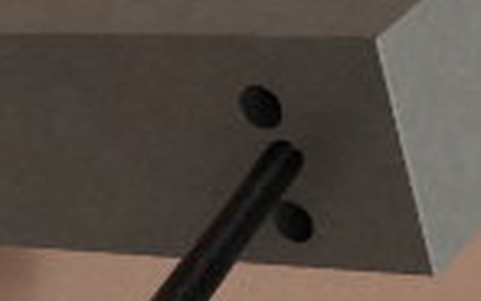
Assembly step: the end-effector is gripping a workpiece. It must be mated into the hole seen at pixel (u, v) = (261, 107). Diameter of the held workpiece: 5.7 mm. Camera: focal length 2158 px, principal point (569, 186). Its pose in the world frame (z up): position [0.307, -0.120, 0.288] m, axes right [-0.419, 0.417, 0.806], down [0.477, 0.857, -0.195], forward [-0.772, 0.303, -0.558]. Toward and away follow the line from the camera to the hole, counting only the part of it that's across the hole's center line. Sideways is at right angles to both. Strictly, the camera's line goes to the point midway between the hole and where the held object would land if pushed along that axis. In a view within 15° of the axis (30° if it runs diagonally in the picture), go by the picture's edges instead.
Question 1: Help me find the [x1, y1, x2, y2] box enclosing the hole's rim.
[239, 84, 282, 129]
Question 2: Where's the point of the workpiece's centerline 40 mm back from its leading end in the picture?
(190, 285)
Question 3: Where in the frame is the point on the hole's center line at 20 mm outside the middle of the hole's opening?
(181, 174)
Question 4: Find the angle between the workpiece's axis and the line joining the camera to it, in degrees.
29 degrees
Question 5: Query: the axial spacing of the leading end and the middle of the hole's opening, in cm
0.5 cm
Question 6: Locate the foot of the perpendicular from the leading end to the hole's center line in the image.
(242, 123)
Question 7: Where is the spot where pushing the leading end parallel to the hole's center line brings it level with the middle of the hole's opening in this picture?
(302, 142)
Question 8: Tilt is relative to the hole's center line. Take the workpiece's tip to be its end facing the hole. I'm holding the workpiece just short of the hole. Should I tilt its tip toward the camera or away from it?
Toward the camera.
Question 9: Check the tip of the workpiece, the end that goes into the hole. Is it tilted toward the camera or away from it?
Away from it
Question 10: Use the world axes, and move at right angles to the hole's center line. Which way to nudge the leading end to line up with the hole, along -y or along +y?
-y
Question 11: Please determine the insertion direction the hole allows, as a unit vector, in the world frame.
[-1.00, 0.00, 0.00]
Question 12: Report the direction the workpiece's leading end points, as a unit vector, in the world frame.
[-0.96, 0.00, -0.29]
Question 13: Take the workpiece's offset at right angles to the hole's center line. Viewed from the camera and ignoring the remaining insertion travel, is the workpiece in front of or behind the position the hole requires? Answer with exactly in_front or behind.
in_front
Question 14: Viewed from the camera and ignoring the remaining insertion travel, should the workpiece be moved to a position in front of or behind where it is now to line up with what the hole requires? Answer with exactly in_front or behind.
behind
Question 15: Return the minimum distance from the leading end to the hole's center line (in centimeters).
0.8 cm
